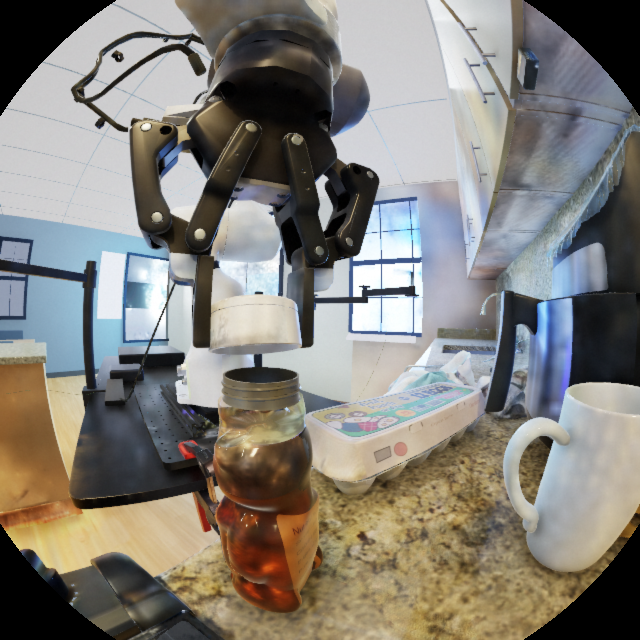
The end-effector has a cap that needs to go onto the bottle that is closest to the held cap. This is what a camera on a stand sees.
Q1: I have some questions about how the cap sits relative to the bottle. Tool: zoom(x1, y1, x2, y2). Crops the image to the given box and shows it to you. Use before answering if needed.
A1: zoom(160, 280, 330, 450)
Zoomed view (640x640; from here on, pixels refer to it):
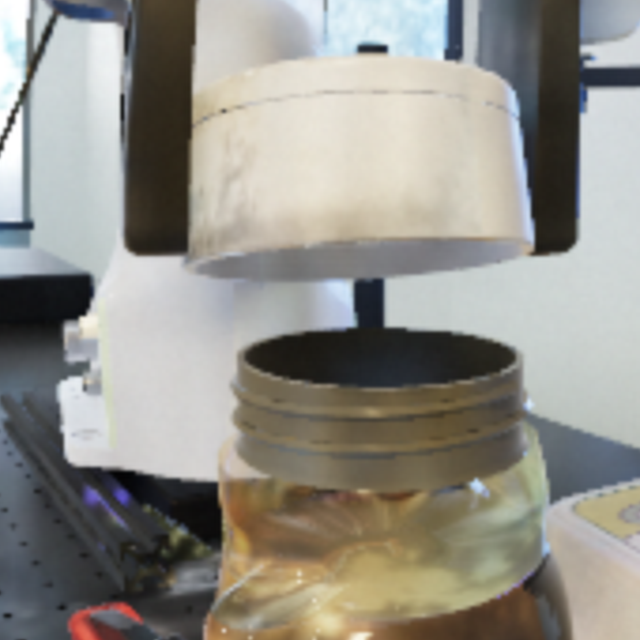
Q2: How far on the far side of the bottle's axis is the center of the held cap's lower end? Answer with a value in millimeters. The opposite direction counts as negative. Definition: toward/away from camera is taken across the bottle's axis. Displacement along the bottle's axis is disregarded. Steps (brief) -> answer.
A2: Bottom at x=359, y=264, bottle at x=379, y=354
Gap along the axis ≈ 10.1 mm
Pushed straight on, it lands at x=359, y=349
Its miss has a component of 4.6 px to the far side
Scale that way ≈ 1.82 px/mm
Offset = 4.6 / 1.82 = 2.5 mm
Final answer: 2.5
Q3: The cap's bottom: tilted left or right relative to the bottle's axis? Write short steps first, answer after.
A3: Bottom at x=359, y=264
10 mm back along its center line: x=354, y=178
If it were straight, that would be at x=359, y=177
The difference has a component of 5.8 px left
At about 8.56 px/mm, that's 5.8 / 8.56 = 0.7 mm
Its top leans asin(0.7 / 10) = 4° that way, so its bottom points right
Final answer: Right
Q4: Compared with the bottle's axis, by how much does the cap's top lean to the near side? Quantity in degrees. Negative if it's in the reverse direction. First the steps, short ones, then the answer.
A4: If it were straight, the cap would be seen about 83° from end-on
It's seen about 96° from end-on
Its top leans 96 - 83 = 13° to the far side, so its bottom points to the near side
Final answer: -13
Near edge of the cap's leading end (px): x=353, y=241
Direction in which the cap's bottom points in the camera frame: [0.10, 0.97, -0.20]
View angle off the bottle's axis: 78°
